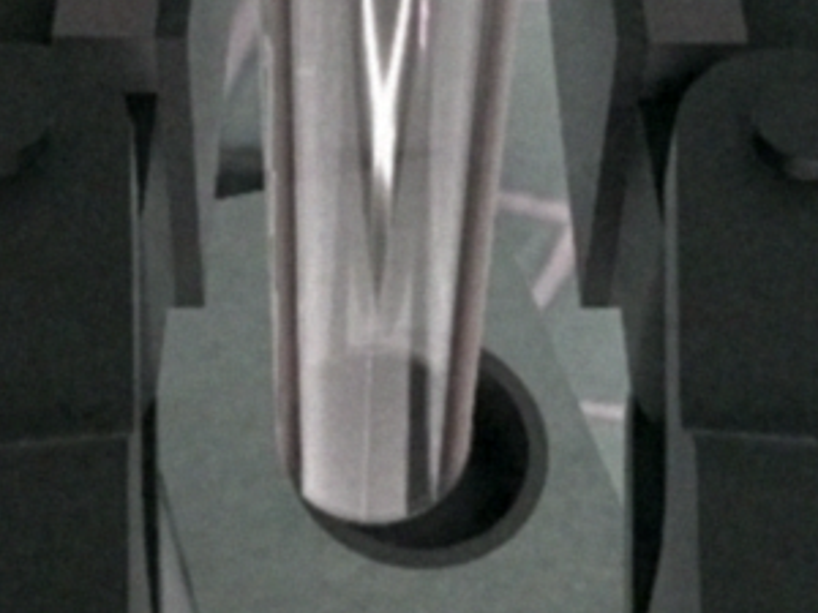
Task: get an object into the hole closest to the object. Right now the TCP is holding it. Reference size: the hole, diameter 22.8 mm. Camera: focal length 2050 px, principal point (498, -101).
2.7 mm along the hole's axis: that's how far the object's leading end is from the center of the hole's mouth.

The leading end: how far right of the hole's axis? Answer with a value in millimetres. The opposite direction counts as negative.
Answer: -4.5
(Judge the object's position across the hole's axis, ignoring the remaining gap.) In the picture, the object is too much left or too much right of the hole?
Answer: Too much left
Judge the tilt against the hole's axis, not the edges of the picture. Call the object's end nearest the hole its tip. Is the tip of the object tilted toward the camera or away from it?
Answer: away
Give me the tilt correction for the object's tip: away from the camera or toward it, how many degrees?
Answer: Toward the camera, 5°
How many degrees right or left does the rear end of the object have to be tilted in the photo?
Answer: 5° right.
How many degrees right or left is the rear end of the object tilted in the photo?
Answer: 5° left.
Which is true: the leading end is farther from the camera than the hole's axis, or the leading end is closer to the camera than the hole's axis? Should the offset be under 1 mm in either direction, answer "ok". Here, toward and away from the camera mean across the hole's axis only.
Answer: Closer
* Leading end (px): (373, 433)
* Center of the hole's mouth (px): (417, 443)
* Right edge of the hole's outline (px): (528, 469)
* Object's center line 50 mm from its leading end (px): (382, 156)
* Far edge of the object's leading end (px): (393, 345)
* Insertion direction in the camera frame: [-0.15, 0.69, 0.71]
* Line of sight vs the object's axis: 25°
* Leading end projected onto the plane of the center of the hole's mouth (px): (370, 446)
